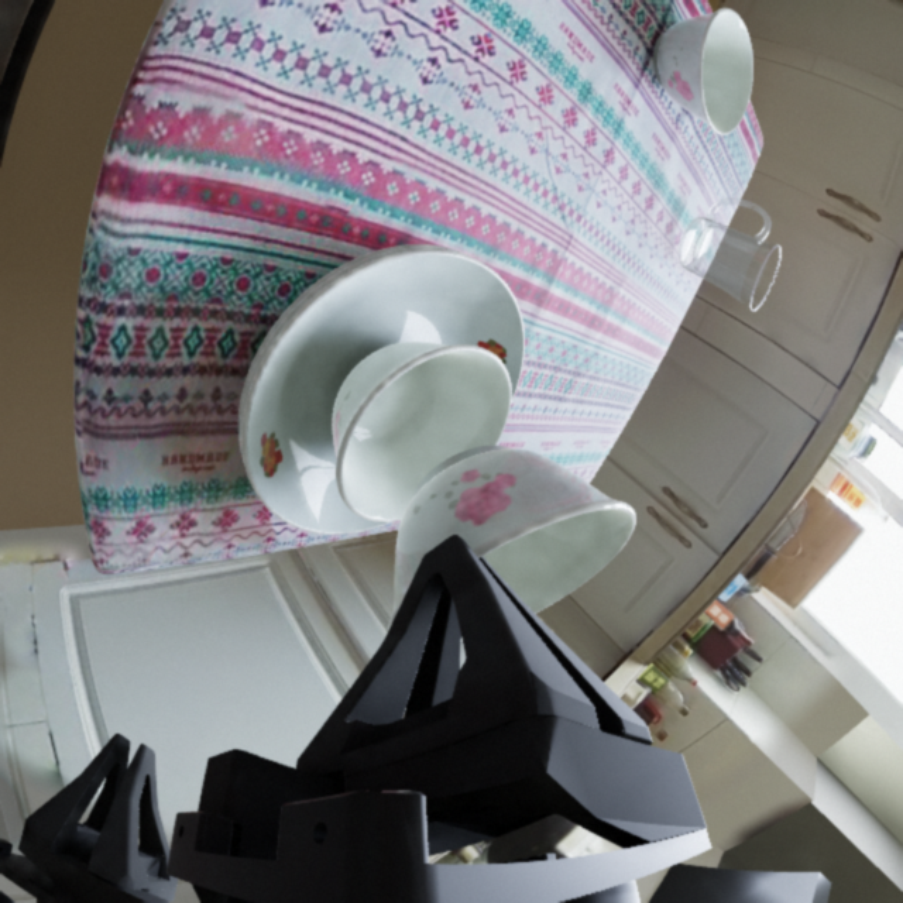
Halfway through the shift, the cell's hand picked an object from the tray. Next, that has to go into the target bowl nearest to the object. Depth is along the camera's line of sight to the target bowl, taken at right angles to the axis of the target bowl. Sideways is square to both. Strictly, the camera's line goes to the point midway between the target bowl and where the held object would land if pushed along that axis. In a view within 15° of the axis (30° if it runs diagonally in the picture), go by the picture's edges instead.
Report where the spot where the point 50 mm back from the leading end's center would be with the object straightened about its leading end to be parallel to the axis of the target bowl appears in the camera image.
[543, 562]
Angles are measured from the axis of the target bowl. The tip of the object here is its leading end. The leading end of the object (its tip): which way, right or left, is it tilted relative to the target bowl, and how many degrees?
Right, 15.1°
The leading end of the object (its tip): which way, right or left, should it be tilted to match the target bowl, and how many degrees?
Left, 15.1°
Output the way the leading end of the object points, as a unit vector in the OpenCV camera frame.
[-0.37, -0.72, 0.58]
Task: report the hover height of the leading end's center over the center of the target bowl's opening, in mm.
35.7 mm
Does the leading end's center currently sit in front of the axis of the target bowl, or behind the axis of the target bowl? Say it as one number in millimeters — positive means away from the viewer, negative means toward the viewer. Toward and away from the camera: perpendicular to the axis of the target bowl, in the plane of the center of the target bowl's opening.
-6.4
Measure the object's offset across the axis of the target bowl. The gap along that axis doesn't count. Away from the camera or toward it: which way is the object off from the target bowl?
toward
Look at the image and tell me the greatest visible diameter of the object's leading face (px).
119 px
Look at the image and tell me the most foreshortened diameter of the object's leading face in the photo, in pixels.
61 px
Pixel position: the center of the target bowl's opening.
[433, 442]
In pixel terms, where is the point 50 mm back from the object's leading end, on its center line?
[516, 581]
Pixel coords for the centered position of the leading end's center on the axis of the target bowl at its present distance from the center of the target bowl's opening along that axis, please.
[477, 486]
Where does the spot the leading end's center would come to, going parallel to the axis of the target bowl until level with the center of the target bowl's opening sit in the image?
[423, 441]
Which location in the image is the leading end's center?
[467, 486]
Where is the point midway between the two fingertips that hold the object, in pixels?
[449, 551]
